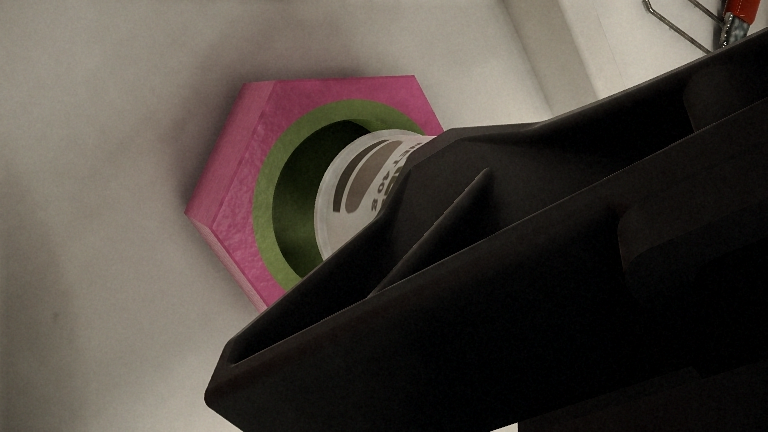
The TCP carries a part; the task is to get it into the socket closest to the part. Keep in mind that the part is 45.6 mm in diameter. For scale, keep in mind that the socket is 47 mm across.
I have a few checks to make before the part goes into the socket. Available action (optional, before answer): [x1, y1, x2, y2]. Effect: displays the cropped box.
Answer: [200, 0, 600, 400]
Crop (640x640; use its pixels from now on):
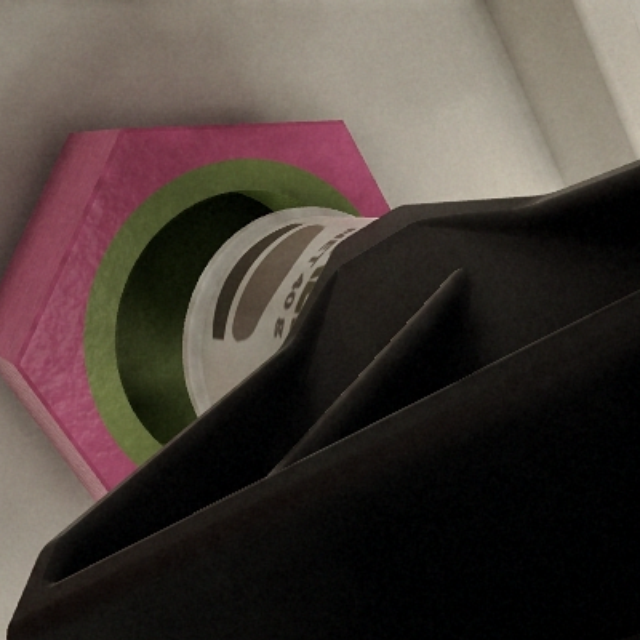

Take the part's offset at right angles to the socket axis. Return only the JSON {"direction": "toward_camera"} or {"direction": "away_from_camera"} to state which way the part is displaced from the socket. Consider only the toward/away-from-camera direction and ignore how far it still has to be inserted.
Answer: {"direction": "away_from_camera"}

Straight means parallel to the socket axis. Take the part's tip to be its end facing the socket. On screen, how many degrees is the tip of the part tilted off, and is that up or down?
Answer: 5°, down
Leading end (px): (306, 345)
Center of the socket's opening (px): (250, 333)
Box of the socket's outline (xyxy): [115, 190, 370, 471]
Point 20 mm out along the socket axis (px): (309, 350)
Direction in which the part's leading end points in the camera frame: [-0.50, -0.06, 0.87]
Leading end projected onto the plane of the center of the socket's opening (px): (295, 342)
